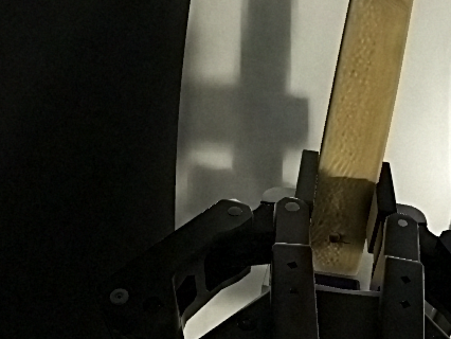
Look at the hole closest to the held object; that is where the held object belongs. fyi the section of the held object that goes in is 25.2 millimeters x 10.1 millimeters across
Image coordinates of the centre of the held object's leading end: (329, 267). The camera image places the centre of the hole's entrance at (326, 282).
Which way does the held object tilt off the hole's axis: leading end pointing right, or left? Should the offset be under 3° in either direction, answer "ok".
ok
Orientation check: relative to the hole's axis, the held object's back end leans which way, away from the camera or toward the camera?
toward
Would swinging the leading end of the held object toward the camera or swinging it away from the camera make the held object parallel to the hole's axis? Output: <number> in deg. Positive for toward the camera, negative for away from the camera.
4
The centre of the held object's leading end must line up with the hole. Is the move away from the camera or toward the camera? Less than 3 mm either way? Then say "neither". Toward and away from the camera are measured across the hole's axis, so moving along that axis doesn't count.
toward
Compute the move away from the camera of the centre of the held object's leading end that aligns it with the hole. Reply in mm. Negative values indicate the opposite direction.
-8.7
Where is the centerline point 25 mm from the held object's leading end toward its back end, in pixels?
(338, 219)
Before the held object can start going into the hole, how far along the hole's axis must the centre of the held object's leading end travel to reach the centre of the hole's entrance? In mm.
2.6 mm
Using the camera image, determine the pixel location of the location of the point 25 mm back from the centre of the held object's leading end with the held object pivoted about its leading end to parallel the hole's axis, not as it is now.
(339, 217)
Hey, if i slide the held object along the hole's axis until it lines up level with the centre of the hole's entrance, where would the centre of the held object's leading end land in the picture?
(328, 272)
